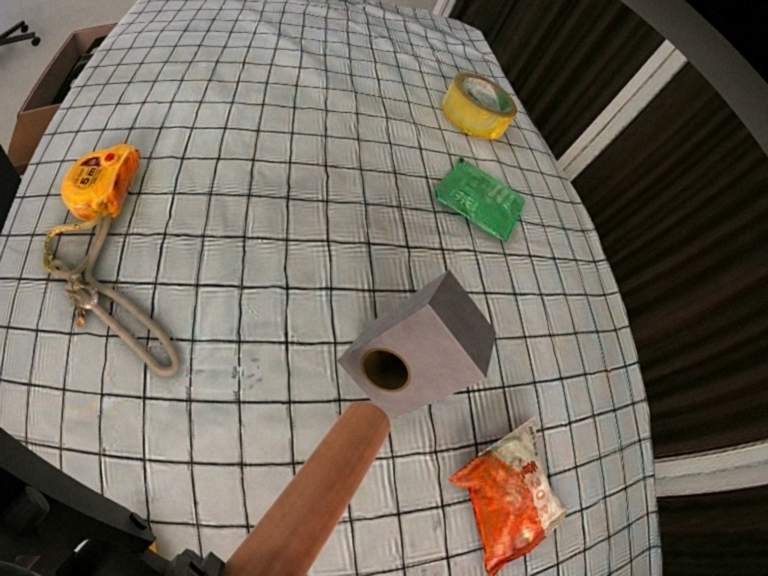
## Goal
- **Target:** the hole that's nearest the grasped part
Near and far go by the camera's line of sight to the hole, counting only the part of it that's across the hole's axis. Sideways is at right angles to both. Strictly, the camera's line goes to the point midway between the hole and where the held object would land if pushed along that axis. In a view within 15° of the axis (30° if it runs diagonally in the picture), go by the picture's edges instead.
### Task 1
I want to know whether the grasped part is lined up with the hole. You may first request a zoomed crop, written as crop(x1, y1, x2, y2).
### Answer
crop(230, 300, 490, 560)
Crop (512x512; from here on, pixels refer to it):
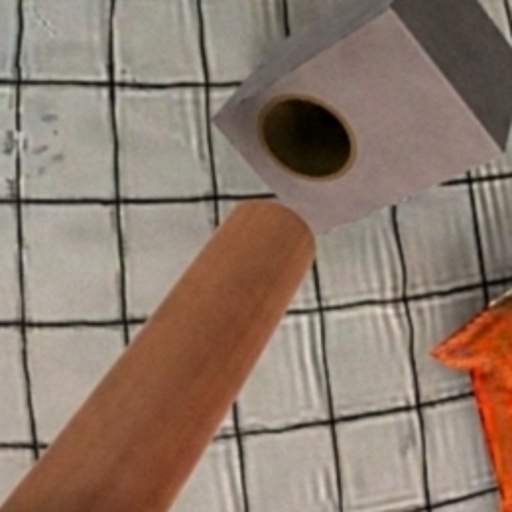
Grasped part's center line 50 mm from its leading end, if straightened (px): (183, 374)
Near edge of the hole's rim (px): (324, 107)
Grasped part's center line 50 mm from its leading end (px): (184, 369)
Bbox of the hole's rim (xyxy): [262, 99, 350, 177]
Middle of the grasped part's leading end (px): (271, 235)
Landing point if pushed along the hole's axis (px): (312, 169)

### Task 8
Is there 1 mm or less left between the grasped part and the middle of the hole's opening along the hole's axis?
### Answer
No
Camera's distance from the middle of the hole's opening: 21.3 cm

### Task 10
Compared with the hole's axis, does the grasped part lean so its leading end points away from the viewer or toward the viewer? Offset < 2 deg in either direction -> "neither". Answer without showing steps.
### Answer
Away

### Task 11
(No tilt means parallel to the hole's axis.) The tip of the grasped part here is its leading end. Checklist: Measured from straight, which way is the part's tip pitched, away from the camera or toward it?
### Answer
The tip is pitched 3° away from the camera.
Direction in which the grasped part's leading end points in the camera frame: [0.35, -0.33, 0.87]
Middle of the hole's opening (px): (305, 139)

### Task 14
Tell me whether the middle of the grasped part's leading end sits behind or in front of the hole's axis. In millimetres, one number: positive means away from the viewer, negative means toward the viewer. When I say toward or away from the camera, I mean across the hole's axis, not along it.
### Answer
9

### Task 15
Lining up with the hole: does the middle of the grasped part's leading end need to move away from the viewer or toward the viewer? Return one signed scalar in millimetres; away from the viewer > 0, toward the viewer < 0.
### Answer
-9
